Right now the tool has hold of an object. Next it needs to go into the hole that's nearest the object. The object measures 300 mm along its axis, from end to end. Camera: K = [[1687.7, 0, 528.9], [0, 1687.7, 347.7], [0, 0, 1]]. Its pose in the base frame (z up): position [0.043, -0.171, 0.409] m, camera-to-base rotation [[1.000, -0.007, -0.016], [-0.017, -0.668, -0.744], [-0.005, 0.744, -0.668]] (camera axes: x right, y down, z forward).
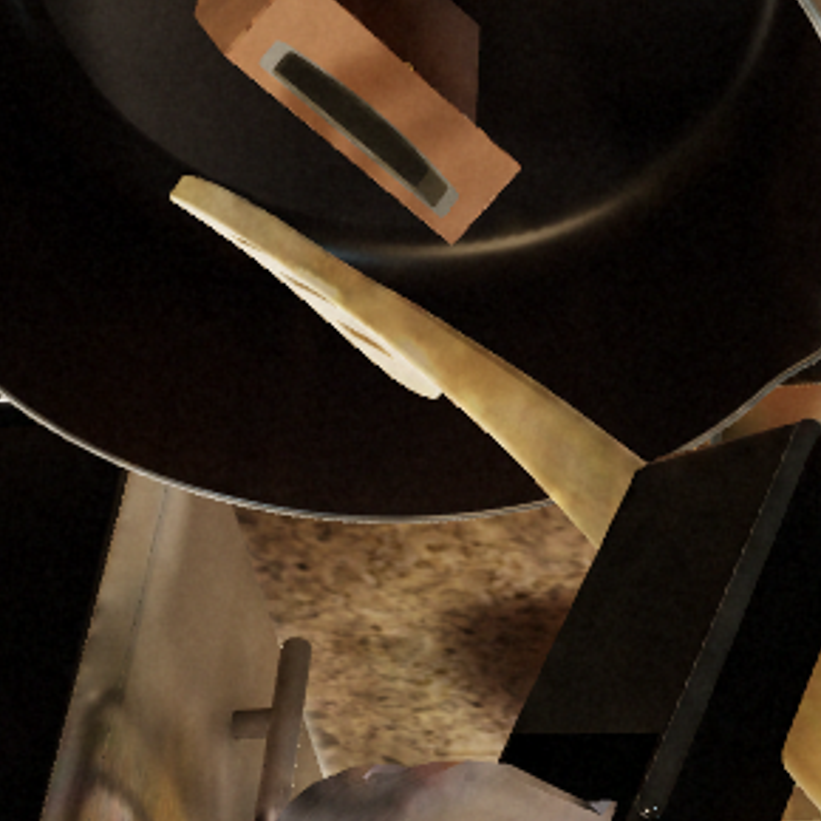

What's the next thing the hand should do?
Swing the object's back end 3° right and 15° down in the image, pivoting on its leading end. Move the object 0.022 m right and 0.025 m up in the image. Then slide it straight in.

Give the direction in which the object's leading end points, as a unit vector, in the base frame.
[-0.31, -0.59, -0.75]

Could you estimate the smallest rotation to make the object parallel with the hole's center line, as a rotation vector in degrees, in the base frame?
[14, 0, -6]

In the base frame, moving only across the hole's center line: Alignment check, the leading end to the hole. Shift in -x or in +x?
+x

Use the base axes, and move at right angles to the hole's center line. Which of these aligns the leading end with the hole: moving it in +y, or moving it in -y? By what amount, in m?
+y, 0.020 m

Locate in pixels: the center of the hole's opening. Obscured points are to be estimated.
[366, 128]

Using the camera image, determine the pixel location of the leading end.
[273, 257]

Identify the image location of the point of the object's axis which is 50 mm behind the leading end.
[314, 289]

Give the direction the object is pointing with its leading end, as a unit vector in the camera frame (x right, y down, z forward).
[-0.29, -0.16, 0.94]

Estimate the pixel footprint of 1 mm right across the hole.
4.7

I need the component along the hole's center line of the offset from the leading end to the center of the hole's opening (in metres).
0.002 m

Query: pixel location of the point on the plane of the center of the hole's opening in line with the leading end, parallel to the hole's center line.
[272, 255]
